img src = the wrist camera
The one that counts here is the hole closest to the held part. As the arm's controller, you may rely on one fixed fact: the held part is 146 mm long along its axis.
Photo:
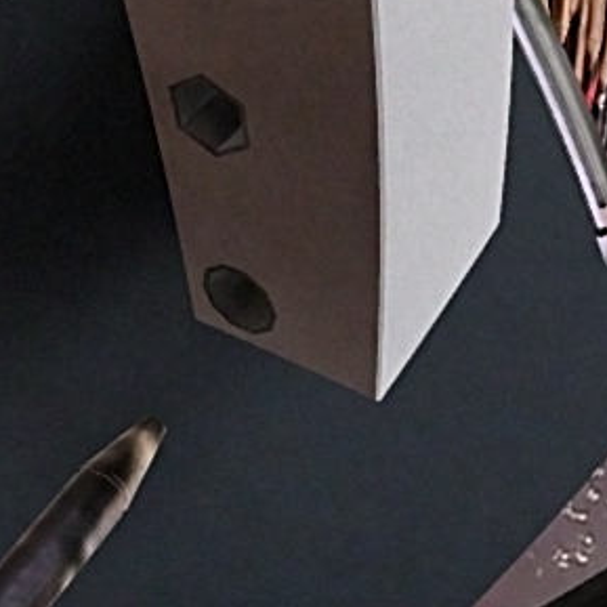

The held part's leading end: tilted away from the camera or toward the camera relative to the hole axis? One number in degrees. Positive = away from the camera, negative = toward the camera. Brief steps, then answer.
If it were straight, the held part would be seen about 65° from end-on
It's seen about 50° from end-on
Its tail end leans 65 - 50 = 15° toward the camera, so its leading end points away from the camera
Answer: 15
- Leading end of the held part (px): (156,424)
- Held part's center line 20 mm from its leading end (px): (94,500)
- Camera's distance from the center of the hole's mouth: 17.0 cm
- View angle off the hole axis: 56°
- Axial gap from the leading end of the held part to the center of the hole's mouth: 30.0 mm
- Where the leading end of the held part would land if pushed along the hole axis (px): (252,312)
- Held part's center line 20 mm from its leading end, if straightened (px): (81,509)
